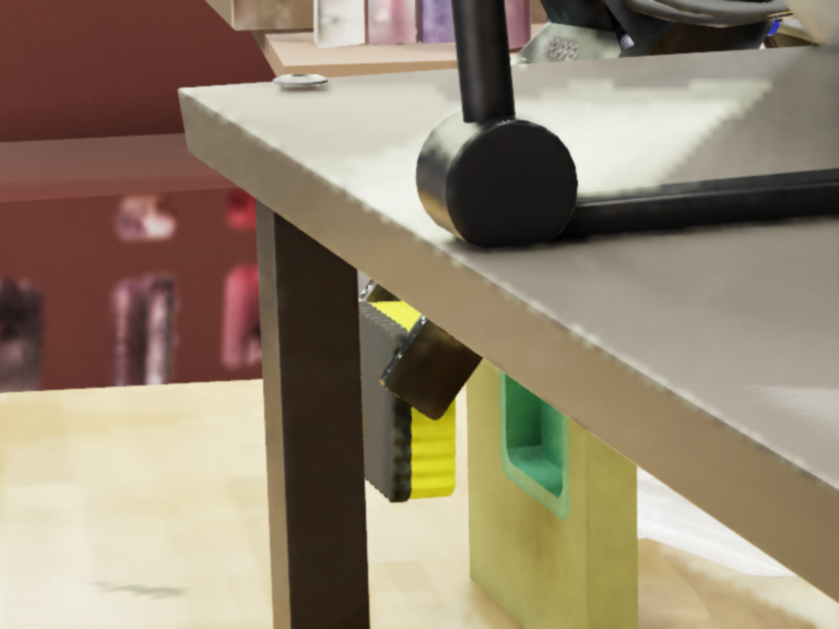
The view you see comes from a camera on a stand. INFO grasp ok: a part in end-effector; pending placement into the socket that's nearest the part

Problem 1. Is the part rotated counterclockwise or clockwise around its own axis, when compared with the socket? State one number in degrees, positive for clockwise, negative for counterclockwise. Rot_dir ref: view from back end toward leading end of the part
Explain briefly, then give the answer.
Across its leading end, its midline runs from (431, 478) to (431, 313)
Matched to the socket, that would run from (431, 478) to (431, 313)
So it's rolled about 0°
So: 0

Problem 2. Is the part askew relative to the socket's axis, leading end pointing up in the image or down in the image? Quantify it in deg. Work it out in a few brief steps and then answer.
Leading end at (431, 396)
10 mm back along its center line: (399, 398)
If it were straight, that would be at (399, 399)
The difference has a component of 0.8 px up in the image
At about 3.37 px/mm, that's 0.8 / 3.37 = 0.2 mm
Its back end leans asin(0.2 / 10) = 1° that way, so its leading end points down in the image
So: 1° down

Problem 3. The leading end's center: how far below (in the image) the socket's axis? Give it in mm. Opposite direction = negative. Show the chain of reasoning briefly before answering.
Leading end at (431, 396), socket at (532, 396)
Gap along the axis ≈ 31.1 mm
Pushed straight in, it lands at (530, 387)
Its miss has a component of 8.3 px up in the image
Scale that way ≈ 3.33 px/mm
Offset = 8.3 / 3.33 = 2.5 mm
So: -2.5
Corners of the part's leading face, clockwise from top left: (407, 297), (457, 330), (456, 500), (407, 458)
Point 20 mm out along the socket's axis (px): (469, 401)
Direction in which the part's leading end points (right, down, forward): [0.96, -0.05, 0.28]
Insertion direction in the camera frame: [0.96, -0.08, 0.27]
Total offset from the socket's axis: 2.7 mm
